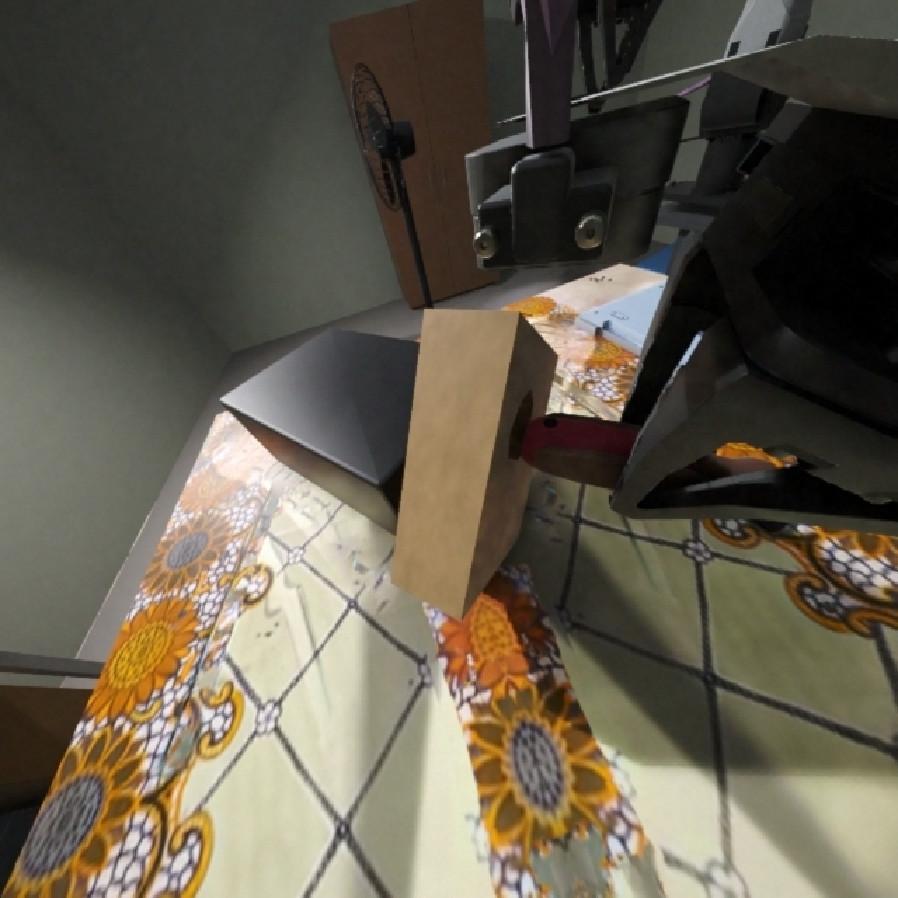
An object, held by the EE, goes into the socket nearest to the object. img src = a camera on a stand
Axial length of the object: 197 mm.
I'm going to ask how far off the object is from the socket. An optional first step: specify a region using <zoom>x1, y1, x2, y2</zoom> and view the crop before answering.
<zoom>400, 240, 770, 610</zoom>
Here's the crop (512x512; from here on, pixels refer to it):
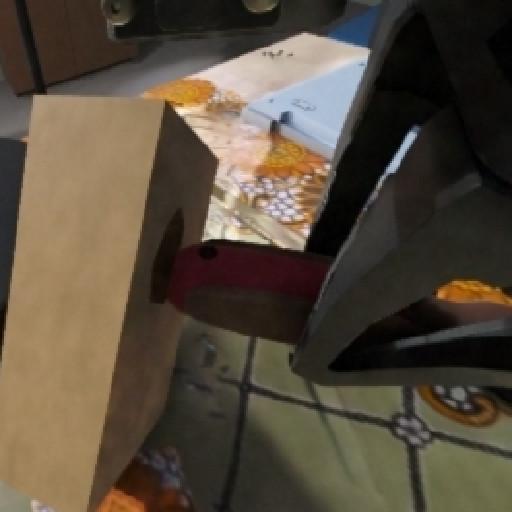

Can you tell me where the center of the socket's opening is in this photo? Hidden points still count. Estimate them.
(168, 259)

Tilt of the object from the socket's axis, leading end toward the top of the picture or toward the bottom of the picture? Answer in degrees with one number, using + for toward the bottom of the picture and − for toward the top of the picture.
2

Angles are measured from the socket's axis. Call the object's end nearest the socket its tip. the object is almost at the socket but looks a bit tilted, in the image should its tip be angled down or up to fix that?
its tip should be angled up.

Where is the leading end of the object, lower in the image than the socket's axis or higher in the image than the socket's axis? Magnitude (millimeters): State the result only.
5.1 mm lower

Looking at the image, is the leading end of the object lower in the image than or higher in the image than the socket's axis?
lower

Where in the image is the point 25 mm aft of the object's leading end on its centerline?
(249, 291)

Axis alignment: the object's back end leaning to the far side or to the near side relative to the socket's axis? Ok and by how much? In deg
6° to the far side

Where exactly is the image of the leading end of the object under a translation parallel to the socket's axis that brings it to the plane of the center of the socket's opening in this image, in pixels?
(164, 274)

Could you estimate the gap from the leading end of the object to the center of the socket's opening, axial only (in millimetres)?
2.0

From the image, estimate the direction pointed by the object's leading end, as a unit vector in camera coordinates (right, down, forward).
[-0.92, -0.20, 0.35]

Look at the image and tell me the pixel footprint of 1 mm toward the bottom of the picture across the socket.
3.0

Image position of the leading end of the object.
(170, 275)

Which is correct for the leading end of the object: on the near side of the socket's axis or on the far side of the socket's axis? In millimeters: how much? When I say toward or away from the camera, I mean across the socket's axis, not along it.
Unclear from this view: probably between 5.0 mm to the near side and 7.0 mm to the far side. A closer look or another angle would help.

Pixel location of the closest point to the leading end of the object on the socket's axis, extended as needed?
(174, 261)
